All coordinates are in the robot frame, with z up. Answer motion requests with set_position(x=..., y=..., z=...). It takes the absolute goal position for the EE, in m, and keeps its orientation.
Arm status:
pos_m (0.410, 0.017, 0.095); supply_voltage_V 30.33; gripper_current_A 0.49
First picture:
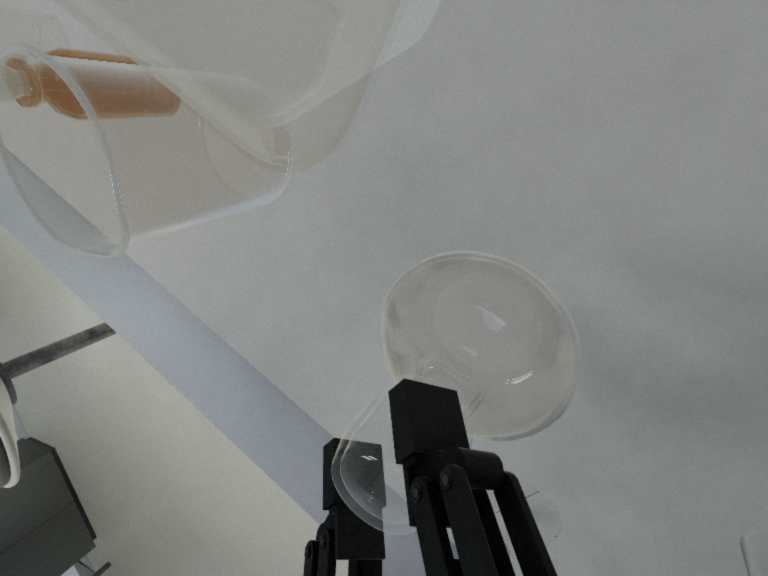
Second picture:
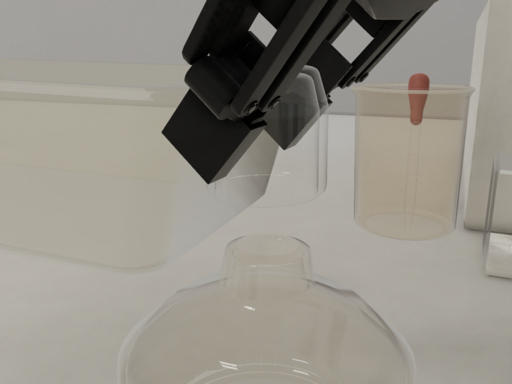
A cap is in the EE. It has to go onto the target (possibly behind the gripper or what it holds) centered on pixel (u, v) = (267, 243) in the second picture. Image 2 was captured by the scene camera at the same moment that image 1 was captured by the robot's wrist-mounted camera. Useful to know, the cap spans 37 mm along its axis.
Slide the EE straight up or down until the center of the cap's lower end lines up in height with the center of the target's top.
set_position(x=0.410, y=0.017, z=0.080)
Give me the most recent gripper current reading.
0.49 A
